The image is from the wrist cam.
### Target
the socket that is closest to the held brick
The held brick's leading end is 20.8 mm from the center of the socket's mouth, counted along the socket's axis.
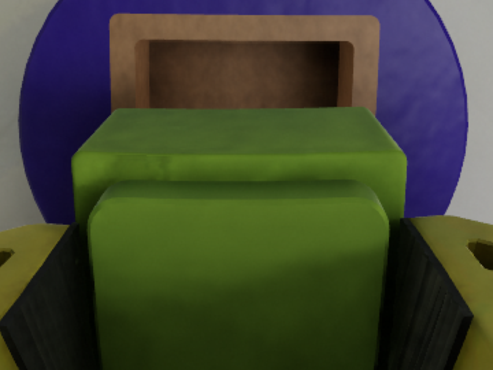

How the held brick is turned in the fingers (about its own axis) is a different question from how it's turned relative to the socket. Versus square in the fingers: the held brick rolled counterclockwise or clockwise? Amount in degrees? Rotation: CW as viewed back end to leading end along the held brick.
clockwise, 1°
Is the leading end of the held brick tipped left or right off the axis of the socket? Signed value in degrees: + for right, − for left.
1
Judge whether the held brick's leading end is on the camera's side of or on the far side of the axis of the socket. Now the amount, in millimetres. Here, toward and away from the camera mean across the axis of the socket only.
far side, 4 mm
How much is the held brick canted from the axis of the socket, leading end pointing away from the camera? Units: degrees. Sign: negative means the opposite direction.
3
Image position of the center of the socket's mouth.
(243, 145)
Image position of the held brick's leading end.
(241, 228)
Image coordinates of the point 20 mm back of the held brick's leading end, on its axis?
(238, 308)
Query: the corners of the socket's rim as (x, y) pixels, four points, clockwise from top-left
(134, 39), (354, 40), (342, 238), (139, 236)
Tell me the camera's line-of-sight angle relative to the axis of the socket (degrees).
20°
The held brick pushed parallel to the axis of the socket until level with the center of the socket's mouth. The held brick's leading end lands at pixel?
(242, 169)
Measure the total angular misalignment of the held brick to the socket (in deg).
3°
